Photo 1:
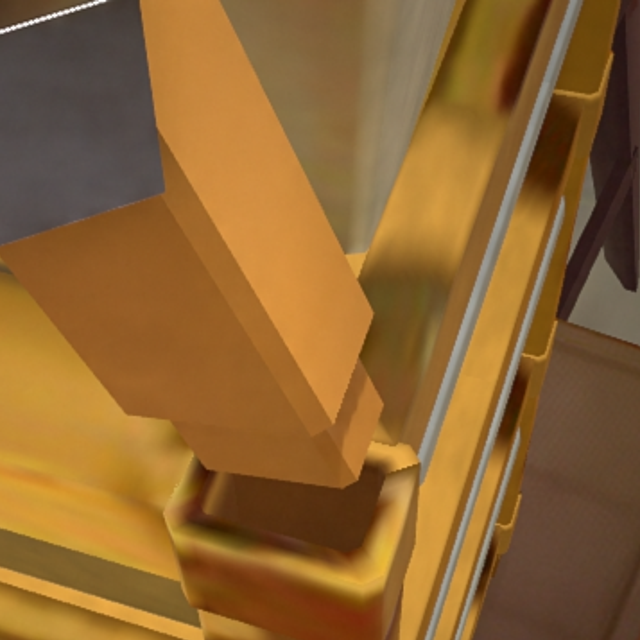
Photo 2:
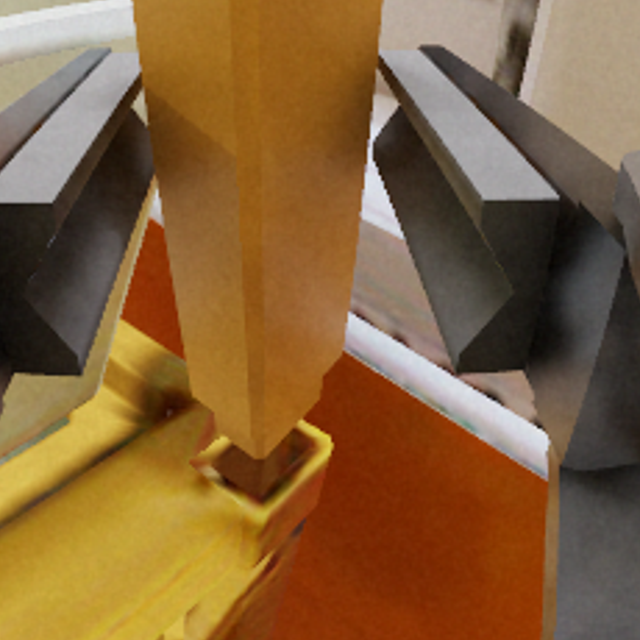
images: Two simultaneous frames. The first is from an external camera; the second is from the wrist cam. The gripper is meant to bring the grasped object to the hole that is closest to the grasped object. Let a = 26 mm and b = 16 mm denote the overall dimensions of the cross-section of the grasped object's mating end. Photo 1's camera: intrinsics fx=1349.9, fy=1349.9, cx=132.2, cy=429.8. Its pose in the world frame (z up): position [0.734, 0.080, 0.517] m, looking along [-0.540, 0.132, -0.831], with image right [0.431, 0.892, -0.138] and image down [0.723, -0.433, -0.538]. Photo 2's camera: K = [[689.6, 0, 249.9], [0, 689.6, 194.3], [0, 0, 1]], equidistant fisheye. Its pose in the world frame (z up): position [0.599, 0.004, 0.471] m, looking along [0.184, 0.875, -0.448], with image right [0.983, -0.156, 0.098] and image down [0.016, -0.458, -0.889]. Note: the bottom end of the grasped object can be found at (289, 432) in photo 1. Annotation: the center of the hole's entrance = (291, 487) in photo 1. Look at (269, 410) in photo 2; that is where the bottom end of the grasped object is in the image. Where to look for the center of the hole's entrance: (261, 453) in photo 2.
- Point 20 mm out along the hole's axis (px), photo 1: (286, 419)
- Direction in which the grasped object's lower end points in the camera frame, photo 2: [0.02, 0.74, 0.67]
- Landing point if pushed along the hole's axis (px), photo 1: (294, 487)
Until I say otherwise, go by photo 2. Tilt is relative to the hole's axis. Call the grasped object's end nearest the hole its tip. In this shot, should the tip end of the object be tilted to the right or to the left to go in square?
It should be tilted to the left.
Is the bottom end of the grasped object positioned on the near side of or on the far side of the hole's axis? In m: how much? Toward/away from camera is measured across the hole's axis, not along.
0.0004 m to the far side
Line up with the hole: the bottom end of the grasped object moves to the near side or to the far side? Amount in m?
0.0004 m to the near side
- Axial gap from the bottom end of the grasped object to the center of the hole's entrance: 0.0163 m
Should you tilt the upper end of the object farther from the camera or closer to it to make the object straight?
farther
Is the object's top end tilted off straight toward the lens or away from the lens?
Toward the lens, 17 degrees.
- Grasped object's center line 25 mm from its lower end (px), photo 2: (268, 356)
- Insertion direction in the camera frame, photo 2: [-0.10, 0.89, 0.45]
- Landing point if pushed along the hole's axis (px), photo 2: (262, 451)
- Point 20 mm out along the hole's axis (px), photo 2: (270, 401)
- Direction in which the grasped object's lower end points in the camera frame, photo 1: [0.42, 0.52, 0.74]
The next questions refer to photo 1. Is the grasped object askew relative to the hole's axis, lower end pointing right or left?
Right
